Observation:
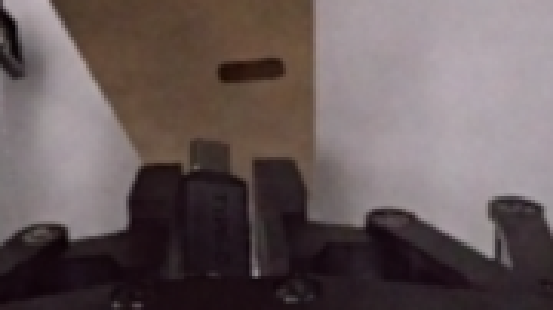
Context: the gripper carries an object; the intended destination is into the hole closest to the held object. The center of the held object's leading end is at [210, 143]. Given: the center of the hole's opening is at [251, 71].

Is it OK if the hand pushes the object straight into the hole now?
Not yet. Twist the object 32° counterclockwise, as seen from its back end. Move the object 0.90 cm right and 0.35 cm away from the camera. Then push it straight in.
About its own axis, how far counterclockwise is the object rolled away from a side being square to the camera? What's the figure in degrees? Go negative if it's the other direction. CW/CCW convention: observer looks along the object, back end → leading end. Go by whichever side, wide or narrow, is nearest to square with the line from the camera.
-24
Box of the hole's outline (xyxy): [215, 57, 285, 84]
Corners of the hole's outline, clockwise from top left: [215, 63], [283, 57], [285, 78], [220, 84]
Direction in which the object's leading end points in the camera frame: [-0.04, -0.83, 0.56]
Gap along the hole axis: 1.83 cm
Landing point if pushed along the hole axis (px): [208, 64]
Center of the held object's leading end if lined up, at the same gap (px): [256, 148]
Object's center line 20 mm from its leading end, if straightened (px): [213, 246]
